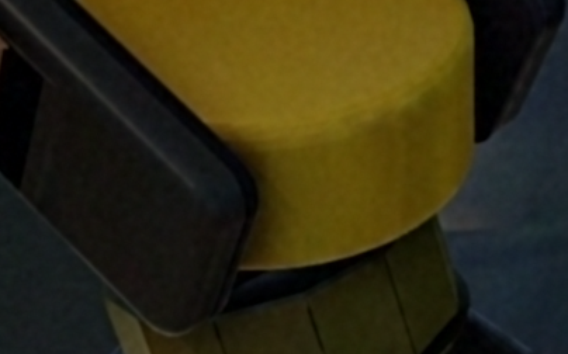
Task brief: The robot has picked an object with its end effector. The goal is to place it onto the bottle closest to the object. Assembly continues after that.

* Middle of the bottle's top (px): (262, 228)
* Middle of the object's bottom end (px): (268, 159)
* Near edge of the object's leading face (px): (300, 276)
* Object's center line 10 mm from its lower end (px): (262, 75)
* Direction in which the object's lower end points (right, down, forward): [0.07, 0.78, 0.62]
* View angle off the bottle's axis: 65°
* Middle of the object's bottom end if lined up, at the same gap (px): (239, 161)

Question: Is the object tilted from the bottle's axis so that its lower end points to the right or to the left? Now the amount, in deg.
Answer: Left, 12°

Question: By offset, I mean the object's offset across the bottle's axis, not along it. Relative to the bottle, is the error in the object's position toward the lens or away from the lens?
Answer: Toward the lens

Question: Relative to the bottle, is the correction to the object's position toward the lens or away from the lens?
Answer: Away from the lens

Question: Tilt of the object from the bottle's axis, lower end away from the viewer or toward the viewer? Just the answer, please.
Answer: Away

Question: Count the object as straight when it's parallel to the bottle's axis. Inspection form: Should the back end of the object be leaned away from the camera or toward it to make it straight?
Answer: The back end should be leaned 11° away from the camera.
